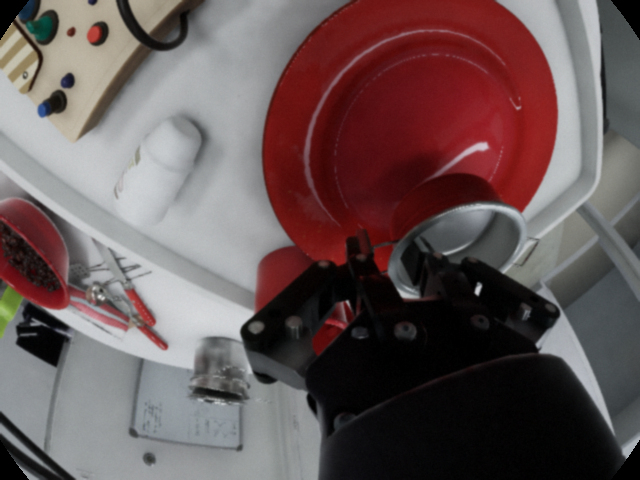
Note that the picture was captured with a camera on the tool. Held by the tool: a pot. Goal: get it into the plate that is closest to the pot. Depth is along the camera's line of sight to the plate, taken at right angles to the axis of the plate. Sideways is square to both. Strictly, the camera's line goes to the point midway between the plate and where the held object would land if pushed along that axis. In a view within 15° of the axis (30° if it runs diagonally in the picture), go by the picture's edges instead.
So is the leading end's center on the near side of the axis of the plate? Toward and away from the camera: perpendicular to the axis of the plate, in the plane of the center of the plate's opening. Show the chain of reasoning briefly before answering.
Leading end at (445, 218), plate at (449, 162)
Gap along the axis ≈ 21.5 mm
Pushed straight in, it lands at (433, 201)
Its miss has a component of 18.3 px to the far side
Scale that way ≈ 0.93 px/mm
Offset = 18.3 / 0.93 = 19.7 mm
So: no
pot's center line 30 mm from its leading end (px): (457, 250)
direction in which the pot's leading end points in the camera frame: [0.02, -0.76, 0.65]
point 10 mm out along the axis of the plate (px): (456, 169)
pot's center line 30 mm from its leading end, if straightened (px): (464, 247)
